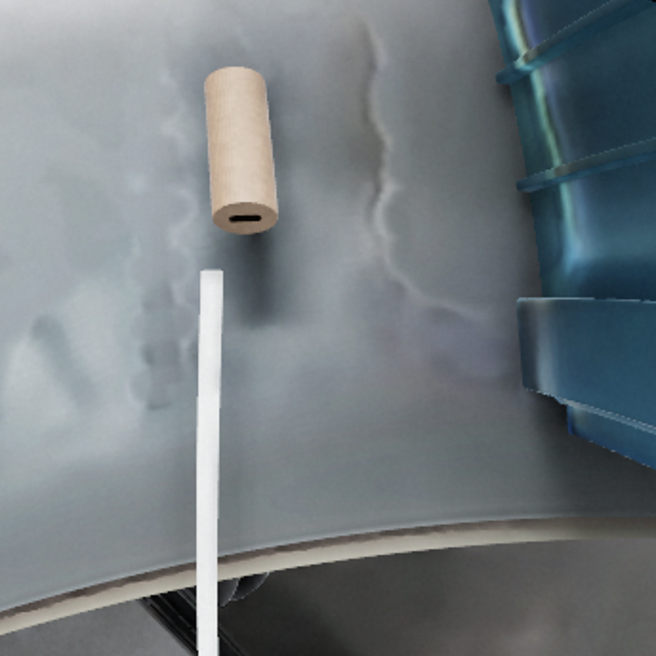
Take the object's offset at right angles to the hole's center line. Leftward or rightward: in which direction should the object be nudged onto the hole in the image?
Rightward

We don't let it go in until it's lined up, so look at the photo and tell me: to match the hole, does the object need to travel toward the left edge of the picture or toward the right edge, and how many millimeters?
Toward the right edge, 6 mm

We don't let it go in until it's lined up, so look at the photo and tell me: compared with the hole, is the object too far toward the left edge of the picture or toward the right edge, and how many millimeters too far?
Toward the left edge, 6 mm

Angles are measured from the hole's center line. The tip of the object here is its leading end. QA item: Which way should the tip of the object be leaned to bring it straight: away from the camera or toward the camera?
The tip should be leaned 16° away from the camera.

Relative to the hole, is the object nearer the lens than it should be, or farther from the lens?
Farther

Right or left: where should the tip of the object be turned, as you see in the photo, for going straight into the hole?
left

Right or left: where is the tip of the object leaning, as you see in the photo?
right

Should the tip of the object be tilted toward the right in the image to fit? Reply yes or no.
no
